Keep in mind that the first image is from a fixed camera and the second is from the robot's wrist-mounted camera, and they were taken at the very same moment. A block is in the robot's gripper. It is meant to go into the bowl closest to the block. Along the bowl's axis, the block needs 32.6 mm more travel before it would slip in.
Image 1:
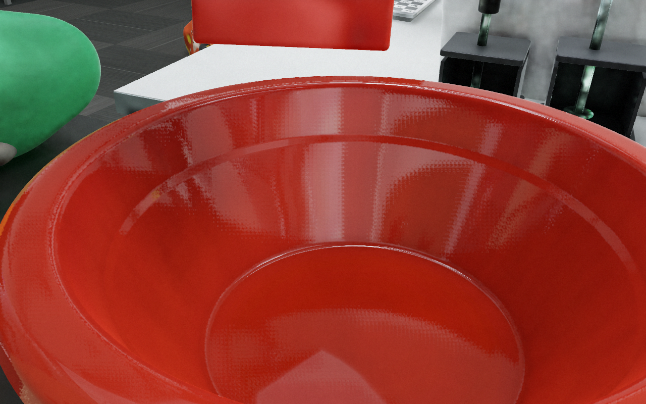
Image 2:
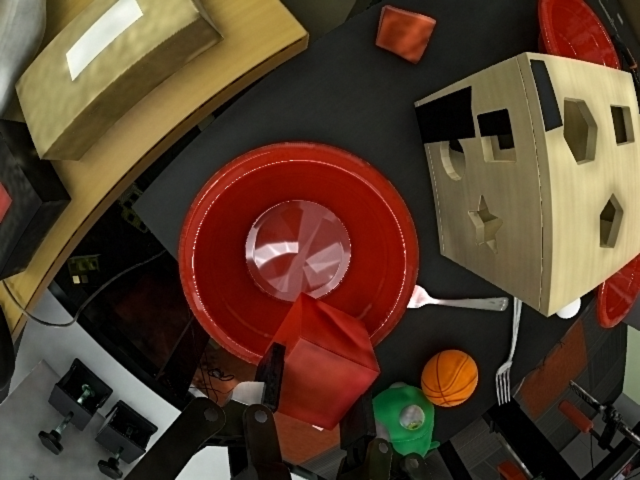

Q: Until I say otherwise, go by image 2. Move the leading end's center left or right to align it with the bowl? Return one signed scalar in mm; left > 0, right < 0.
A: 2

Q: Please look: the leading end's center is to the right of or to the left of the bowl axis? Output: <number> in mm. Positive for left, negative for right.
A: -2

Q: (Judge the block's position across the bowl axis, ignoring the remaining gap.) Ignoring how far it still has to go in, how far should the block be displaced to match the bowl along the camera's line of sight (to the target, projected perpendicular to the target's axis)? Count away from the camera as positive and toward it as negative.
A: -32 mm

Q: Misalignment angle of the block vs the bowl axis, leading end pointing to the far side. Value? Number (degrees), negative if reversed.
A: 0
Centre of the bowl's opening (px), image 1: (372,181)
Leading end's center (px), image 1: (303,22)
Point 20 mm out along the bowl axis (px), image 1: (378,106)
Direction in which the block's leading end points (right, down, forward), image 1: [0.00, 0.86, 0.51]
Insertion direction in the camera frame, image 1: [-0.02, 0.86, 0.51]
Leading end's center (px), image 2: (314,337)
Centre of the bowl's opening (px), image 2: (301,273)
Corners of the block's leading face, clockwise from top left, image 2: (300,290), (364,321), (325,375), (264,350)
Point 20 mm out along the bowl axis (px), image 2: (302,283)
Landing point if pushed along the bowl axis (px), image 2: (310,313)
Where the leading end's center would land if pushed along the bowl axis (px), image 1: (303,137)

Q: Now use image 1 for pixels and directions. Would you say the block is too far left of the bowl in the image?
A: Yes
